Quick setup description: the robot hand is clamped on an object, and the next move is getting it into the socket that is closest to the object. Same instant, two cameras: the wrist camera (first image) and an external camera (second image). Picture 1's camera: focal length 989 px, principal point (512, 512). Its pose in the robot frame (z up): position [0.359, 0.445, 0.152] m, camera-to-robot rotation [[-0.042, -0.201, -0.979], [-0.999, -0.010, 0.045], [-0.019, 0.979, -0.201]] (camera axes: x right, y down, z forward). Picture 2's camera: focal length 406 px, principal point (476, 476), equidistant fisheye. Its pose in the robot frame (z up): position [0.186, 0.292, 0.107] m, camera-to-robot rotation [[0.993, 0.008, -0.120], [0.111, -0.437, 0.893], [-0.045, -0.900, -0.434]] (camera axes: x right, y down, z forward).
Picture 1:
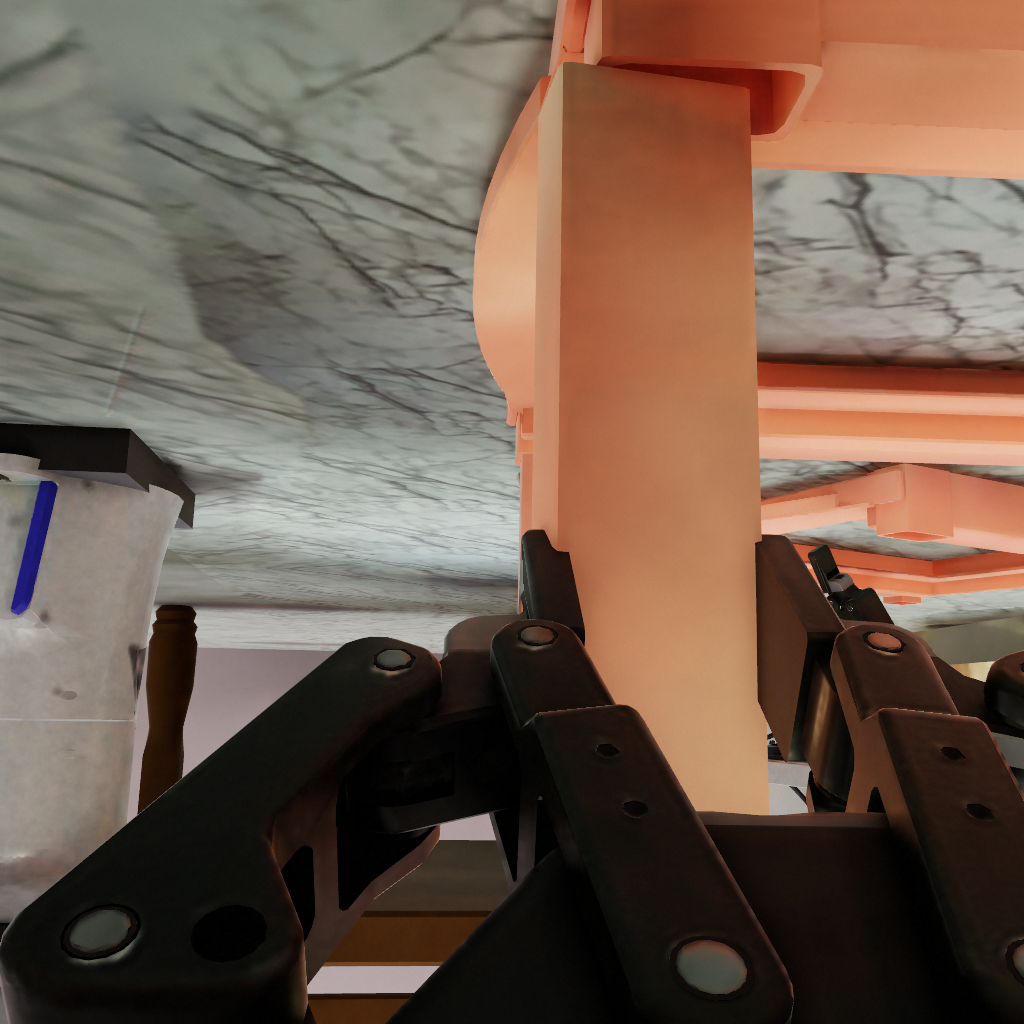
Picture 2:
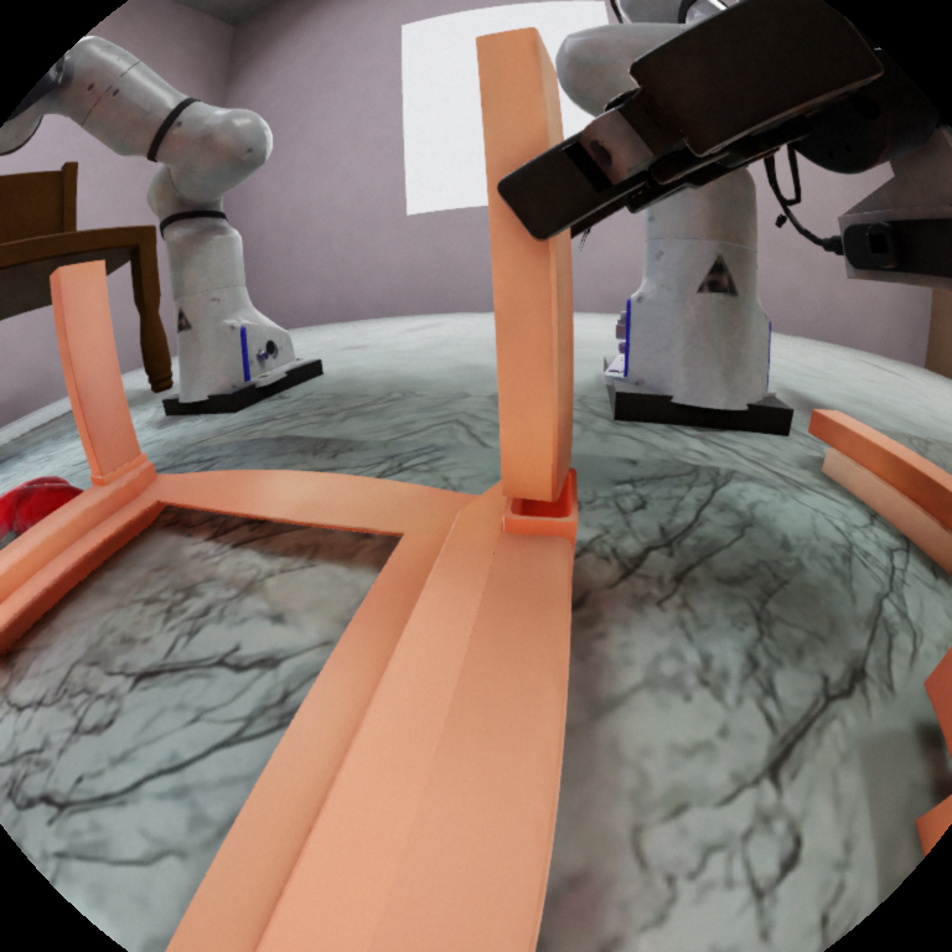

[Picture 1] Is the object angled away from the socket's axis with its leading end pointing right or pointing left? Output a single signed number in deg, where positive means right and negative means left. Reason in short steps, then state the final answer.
Leading end at (641, 106)
50 mm back along its center line: (642, 359)
If it were straight, that would be at (643, 358)
The difference has a component of 1.1 px left
At about 5.66 px/mm, that's 1.1 / 5.66 = 0.2 mm
Its rear end leans asin(0.2 / 50) = 0° that way
Final answer: 0

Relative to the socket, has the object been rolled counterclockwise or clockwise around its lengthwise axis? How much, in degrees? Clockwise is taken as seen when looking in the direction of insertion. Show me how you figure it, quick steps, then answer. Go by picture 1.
Across its leading end, its midline runs from (547, 93) to (730, 118)
Matched to the socket, that would run from (545, 101) to (735, 110)
So it's rolled about 9° clockwise
Final answer: Clockwise, 9 deg

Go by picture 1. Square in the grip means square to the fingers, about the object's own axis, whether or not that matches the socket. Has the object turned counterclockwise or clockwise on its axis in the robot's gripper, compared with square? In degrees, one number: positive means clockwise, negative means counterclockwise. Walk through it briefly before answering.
Across its leading end, its midline runs from (547, 93) to (730, 118)
Square in the fingers, that would run from (545, 102) to (735, 110)
So it's rolled about 9° clockwise
Final answer: 9

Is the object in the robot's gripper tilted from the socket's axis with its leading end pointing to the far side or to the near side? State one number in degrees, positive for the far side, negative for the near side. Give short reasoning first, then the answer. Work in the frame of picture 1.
If it were straight, the object would be seen about 56° from end-on
It's seen about 57° from end-on
Its rear end leans 57 - 56 = 1° to the far side, so its leading end points to the near side
Final answer: -1
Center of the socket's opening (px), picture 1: (697, 101)
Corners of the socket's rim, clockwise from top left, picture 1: (607, 61), (813, 70), (778, 136), (592, 128)
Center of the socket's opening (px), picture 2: (543, 490)
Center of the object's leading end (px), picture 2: (539, 476)
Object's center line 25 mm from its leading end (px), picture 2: (539, 412)
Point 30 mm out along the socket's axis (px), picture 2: (545, 407)
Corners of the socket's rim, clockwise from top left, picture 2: (520, 467), (571, 469), (572, 519), (508, 515)
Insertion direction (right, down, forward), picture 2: [0.04, 0.90, 0.43]
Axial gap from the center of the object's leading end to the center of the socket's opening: 0.2 mm
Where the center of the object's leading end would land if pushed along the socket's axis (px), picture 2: (539, 477)
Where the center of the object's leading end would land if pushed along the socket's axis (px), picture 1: (641, 105)
